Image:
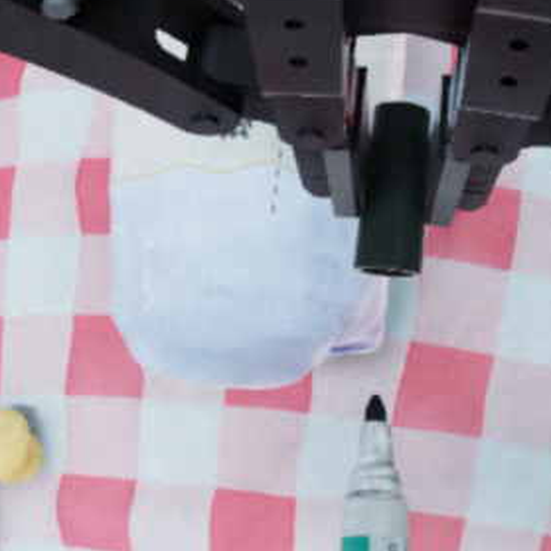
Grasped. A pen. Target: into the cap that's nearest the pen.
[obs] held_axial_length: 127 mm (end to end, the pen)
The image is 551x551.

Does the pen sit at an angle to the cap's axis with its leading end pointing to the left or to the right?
left
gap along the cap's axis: 3.07 cm
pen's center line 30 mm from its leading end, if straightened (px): (364, 513)
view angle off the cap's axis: 83°

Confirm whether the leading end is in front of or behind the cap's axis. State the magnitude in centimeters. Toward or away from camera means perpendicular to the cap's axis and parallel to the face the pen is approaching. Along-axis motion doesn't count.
Unclear from this view: somewhere between 1.20 cm in front and 0.50 cm behind. A closer look or another angle would help.

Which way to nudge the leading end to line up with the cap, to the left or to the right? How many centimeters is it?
right, 0.01 cm
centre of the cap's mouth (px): (387, 272)
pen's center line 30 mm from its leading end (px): (375, 516)

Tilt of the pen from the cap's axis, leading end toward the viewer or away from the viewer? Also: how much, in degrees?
away, 22°
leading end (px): (375, 395)
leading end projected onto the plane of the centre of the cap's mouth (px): (387, 271)
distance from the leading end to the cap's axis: 0.18 cm
